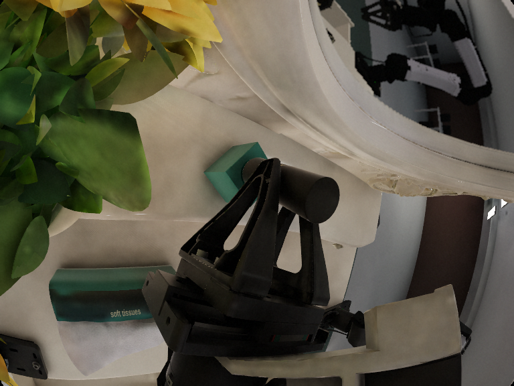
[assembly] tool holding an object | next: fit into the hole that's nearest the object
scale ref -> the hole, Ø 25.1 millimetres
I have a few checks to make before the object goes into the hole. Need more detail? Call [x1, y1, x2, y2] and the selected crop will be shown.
[210, 100, 370, 260]
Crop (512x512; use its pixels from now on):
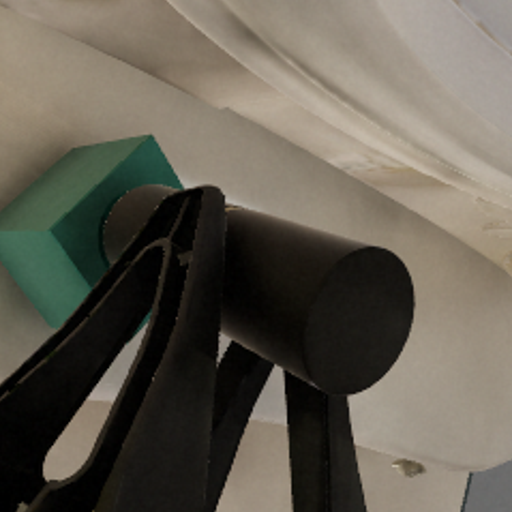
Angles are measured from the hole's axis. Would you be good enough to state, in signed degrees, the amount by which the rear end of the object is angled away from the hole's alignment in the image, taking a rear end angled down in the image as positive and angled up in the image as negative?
+11°
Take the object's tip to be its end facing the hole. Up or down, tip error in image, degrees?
Up 11°
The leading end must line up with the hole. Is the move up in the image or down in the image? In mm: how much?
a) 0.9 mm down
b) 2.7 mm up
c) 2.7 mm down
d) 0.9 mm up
a
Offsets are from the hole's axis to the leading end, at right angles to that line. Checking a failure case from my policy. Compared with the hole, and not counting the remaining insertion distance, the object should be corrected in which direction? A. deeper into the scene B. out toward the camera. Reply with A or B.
A
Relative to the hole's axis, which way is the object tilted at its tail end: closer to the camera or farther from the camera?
closer
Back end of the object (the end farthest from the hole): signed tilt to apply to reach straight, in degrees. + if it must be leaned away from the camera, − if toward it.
11°
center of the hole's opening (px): (138, 237)
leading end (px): (148, 234)
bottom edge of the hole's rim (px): (137, 285)
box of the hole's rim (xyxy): [97, 189, 175, 286]
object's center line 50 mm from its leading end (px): (273, 285)
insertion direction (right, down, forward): [-0.62, -0.07, 0.78]
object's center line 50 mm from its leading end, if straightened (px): (313, 236)
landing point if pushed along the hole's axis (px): (120, 234)
